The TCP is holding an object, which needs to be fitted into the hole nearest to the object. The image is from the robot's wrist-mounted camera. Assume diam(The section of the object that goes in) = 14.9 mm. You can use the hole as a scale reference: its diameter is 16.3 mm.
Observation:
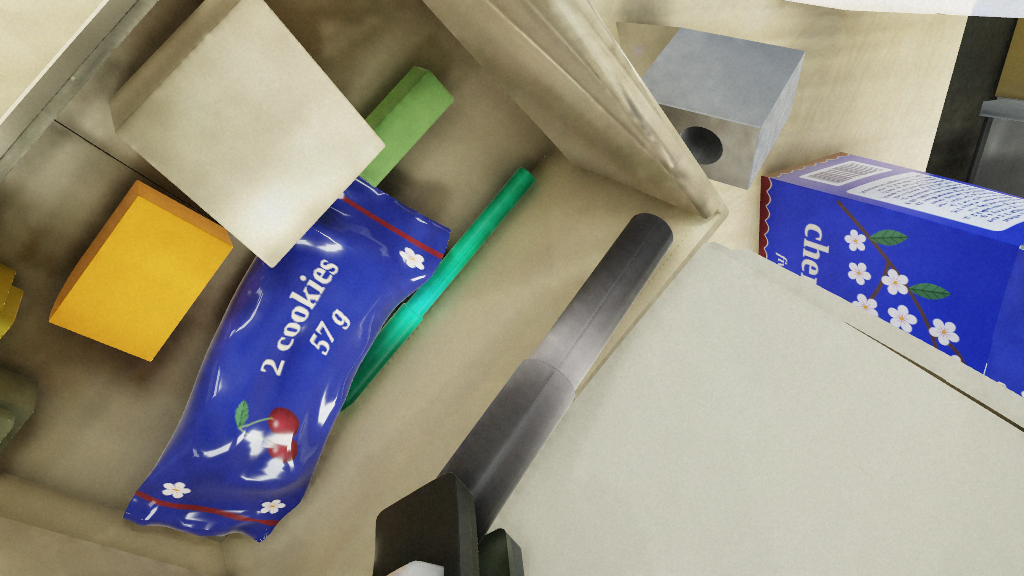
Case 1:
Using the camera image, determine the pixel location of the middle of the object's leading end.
(652, 230)
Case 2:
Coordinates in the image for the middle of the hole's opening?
(700, 145)
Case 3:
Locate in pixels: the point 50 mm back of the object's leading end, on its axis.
(574, 342)
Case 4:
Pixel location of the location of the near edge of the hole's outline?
(710, 130)
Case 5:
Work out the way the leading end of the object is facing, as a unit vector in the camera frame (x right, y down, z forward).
[0.54, -0.67, 0.51]
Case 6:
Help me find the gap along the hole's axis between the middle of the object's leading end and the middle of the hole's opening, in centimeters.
4.68 cm
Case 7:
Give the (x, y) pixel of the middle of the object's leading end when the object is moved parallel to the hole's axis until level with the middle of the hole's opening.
(708, 142)
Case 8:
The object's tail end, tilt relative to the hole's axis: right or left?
left
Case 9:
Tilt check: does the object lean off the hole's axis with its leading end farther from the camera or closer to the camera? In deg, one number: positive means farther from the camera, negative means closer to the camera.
3
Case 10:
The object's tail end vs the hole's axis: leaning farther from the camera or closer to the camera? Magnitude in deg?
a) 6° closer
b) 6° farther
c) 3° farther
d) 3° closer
d
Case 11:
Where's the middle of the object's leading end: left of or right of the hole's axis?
right
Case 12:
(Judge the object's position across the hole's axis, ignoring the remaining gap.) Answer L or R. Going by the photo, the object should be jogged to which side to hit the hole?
L
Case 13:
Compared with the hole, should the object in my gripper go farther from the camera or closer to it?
It should go farther from the camera.
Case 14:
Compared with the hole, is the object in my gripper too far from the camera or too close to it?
It's too close to the camera.
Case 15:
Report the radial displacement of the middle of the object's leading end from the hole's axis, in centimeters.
0.39 cm
